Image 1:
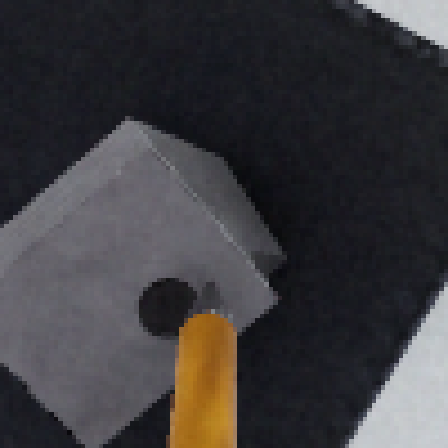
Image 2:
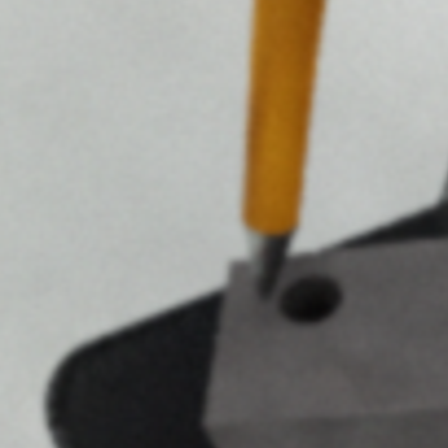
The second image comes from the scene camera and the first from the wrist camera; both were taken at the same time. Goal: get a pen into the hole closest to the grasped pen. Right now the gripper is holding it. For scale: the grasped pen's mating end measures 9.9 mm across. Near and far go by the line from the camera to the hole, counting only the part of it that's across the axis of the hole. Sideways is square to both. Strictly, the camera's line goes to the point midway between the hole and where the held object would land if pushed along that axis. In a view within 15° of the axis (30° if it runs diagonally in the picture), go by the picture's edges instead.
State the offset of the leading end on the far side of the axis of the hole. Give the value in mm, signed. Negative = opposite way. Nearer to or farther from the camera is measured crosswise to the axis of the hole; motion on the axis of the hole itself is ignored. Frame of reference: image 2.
+4
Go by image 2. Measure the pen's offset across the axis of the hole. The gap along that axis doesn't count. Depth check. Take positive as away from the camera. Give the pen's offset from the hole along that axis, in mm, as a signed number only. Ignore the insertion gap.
+4
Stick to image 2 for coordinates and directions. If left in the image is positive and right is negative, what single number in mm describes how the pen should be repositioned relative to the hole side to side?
-8 mm
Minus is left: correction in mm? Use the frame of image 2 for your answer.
8 mm
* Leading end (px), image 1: (210, 286)
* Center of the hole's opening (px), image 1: (169, 308)
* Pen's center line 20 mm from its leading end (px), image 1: (207, 342)
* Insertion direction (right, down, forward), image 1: [-0.07, -0.40, 0.91]
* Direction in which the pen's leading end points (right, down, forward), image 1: [0.09, -0.61, 0.78]
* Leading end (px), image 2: (264, 295)
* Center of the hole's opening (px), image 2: (310, 299)
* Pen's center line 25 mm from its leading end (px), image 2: (272, 184)
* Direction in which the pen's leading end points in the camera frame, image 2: [-0.13, 0.74, 0.66]
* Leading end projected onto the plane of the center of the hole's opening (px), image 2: (265, 296)
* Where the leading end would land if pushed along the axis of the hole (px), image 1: (210, 286)
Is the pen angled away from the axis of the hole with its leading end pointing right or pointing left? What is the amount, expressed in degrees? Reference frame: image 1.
14 deg right
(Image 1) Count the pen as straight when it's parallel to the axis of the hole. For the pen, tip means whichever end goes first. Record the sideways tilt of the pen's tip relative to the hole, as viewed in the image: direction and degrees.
Right, 14°
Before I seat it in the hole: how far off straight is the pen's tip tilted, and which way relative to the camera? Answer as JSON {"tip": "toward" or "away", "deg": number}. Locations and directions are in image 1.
{"tip": "toward", "deg": 9}
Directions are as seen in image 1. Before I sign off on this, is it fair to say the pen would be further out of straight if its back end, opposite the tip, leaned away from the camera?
Yes
